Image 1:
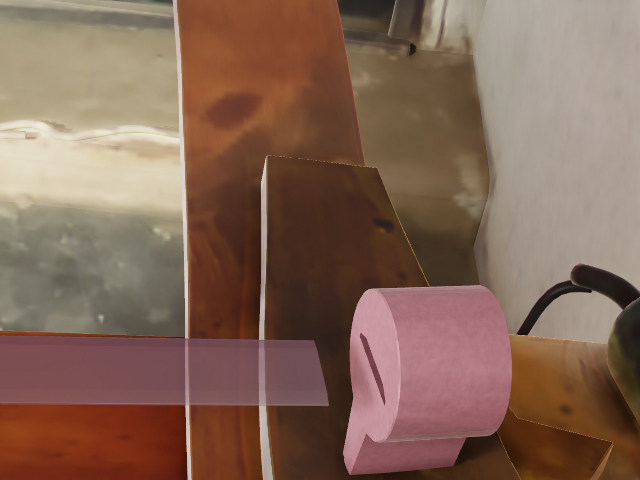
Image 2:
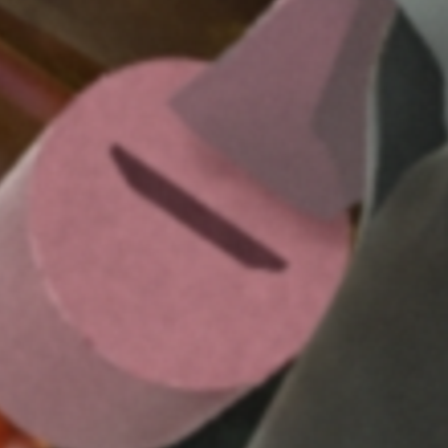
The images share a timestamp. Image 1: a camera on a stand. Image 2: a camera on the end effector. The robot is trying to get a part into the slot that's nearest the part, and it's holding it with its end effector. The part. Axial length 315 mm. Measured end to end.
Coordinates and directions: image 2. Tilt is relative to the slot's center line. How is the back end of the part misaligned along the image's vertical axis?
Tilted down
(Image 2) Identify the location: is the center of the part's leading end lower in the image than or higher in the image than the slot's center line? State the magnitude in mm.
2 mm higher
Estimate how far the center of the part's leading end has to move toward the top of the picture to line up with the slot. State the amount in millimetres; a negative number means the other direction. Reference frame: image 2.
-2
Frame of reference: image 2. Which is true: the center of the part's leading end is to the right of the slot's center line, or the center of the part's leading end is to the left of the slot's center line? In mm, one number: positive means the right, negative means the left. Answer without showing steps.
+1
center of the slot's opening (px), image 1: [373, 365]
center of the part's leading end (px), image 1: [321, 371]
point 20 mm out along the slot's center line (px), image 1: [324, 367]
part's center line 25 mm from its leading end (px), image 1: [258, 370]
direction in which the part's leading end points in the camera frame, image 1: [0.97, 0.03, 0.25]
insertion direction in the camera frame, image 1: [0.96, -0.02, 0.29]
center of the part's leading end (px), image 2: [245, 164]
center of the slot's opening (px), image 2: [196, 215]
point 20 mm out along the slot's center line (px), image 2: [238, 175]
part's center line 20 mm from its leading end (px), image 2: [298, 126]
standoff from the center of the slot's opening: 21 mm
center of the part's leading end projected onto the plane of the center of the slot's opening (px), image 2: [200, 206]
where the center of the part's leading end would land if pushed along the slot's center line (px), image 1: [372, 369]
